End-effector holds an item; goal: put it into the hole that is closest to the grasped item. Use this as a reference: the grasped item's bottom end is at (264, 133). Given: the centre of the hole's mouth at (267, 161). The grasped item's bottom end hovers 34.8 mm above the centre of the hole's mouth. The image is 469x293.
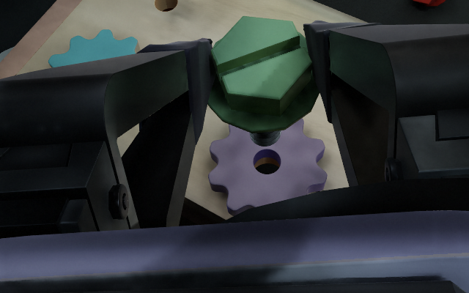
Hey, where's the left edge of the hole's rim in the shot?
(253, 161)
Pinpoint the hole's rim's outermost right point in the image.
(280, 161)
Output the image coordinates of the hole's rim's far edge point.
(266, 148)
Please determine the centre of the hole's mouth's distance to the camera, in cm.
22.8 cm
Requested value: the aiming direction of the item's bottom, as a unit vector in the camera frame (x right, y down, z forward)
[0.08, 0.33, 0.94]
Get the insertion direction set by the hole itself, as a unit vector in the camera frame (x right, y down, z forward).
[0.06, 0.44, 0.90]
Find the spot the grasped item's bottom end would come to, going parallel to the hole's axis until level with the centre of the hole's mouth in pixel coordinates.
(264, 170)
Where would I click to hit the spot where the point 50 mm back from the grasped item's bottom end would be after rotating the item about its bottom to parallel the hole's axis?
(263, 53)
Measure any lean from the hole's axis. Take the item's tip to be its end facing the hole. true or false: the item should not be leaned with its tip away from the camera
true
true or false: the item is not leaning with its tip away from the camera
false
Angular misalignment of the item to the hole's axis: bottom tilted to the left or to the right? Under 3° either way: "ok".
ok
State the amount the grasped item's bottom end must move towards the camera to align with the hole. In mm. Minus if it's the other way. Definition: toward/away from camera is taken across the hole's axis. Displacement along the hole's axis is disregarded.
-4.1
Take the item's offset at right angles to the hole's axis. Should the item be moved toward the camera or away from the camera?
away from the camera
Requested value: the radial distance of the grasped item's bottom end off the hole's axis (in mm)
4.2 mm
